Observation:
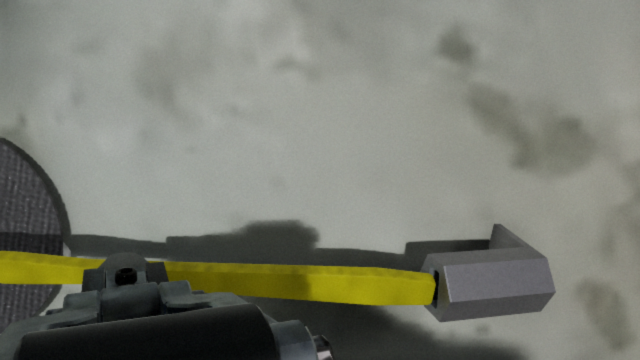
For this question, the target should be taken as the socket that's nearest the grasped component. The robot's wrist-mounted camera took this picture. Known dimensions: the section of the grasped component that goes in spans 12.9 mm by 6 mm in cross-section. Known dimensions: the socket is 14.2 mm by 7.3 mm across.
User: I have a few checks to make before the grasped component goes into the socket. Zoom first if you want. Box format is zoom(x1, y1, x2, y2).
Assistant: zoom(310, 160, 510, 360)
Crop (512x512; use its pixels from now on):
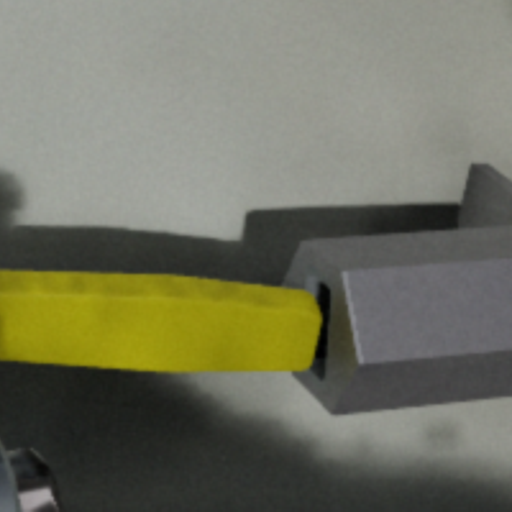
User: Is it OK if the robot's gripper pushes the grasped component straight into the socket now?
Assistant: No. Tilt the grasped component's back end 8° down in the image and 8° closer to the camera, pivoting on its leading end. Roll it 13° counterclockwise, as seen from its back end. Shift the grasped component 0.7 mm up in the image and 3.4 mm farther from the camera. Then push it straight in.
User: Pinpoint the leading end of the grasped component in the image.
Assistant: (313, 331)
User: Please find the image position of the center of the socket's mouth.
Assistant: (315, 326)
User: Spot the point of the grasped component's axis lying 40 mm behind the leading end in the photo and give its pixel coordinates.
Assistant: (28, 315)
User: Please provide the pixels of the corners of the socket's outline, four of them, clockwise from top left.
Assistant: (306, 269), (331, 288), (324, 384), (300, 361)
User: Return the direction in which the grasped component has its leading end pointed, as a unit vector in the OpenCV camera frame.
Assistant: [1.00, 0.07, 0.06]
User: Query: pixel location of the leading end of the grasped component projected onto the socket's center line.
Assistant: (302, 327)
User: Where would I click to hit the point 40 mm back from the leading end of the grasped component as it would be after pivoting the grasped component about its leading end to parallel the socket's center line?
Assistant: (36, 356)
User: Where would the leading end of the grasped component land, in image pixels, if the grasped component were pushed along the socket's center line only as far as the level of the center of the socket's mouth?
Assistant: (327, 329)
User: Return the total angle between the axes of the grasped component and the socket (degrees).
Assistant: 11°
